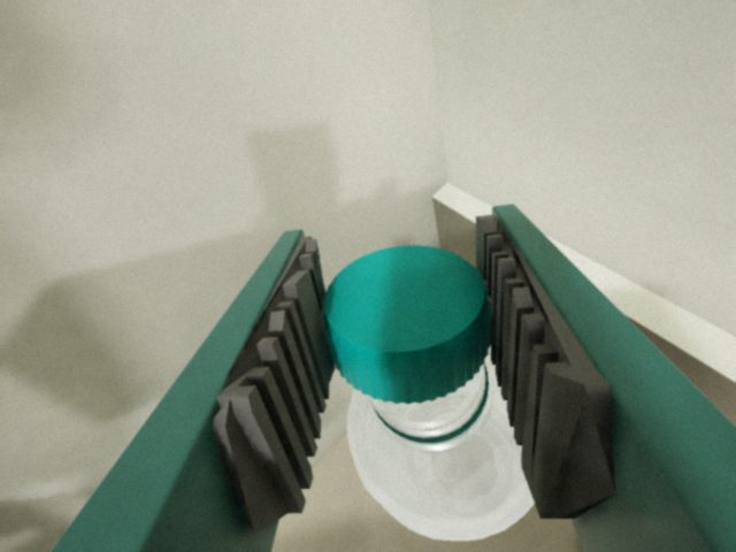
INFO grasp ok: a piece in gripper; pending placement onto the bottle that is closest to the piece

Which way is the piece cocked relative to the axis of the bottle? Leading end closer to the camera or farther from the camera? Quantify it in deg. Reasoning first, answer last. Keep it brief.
Leading end at (407, 334)
10 mm back along its center line: (402, 298)
If it were straight, that would be at (399, 314)
The difference has a component of 14.8 px farther from the camera
At about 4.82 px/mm, that's 14.8 / 4.82 = 3.1 mm
Its top leans asin(3.1 / 10) = 18° that way, so its leading end points closer to the camera
Answer: Closer, 18°
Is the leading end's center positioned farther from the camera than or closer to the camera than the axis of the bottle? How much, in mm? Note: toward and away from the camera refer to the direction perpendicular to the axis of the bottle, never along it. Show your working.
Leading end at (407, 334), bottle at (419, 363)
Gap along the axis ≈ 10.9 mm
Pushed straight on, it lands at (415, 352)
Its miss has a component of 12.1 px farther from the camera
Scale that way ≈ 4.29 px/mm
Offset = 12.1 / 4.29 = 2.8 mm
Answer: Farther, 2.8 mm
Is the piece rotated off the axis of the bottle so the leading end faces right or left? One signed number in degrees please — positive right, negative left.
-11
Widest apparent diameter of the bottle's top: 125 px
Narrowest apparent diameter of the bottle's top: 122 px
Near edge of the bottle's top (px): (446, 426)
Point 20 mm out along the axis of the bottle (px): (404, 329)
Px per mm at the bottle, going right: 4.5
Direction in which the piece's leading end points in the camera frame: [0.16, 0.78, 0.61]
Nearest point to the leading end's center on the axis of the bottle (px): (411, 347)
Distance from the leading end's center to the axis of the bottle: 2.8 mm
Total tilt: 21°
